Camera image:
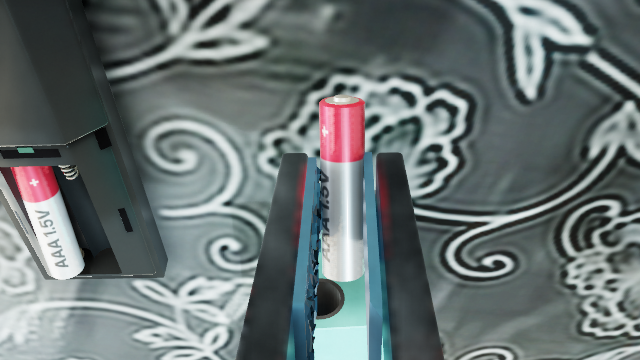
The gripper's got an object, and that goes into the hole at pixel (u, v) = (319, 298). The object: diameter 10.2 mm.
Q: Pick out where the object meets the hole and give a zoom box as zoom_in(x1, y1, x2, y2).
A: zoom_in(210, 70, 500, 360)
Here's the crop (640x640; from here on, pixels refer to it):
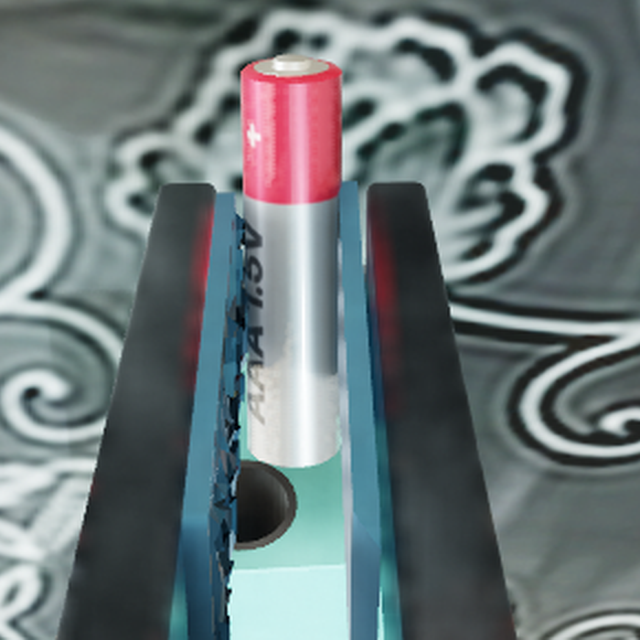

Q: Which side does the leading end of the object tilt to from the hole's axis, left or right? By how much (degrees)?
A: 1 degree left

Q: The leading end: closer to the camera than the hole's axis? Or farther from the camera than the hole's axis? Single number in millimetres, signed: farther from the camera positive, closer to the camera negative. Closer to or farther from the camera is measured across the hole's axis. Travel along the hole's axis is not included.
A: -7

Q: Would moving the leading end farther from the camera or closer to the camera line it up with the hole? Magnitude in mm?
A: 7 mm farther

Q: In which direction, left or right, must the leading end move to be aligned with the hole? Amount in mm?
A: 6 mm left

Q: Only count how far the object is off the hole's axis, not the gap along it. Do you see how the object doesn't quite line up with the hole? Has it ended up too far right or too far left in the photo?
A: It's ended up too far right.

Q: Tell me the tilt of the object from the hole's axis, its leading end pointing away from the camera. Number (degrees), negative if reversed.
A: -25

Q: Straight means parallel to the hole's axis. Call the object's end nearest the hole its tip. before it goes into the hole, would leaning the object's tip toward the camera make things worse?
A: yes
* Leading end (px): (293, 449)
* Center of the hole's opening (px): (242, 504)
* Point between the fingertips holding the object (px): (292, 264)
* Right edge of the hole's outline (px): (288, 502)
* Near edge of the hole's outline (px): (243, 542)
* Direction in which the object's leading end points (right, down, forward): [0.02, 0.94, 0.34]
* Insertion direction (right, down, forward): [0.04, 0.71, 0.71]

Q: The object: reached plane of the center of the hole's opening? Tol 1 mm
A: No
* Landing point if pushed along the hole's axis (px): (295, 551)
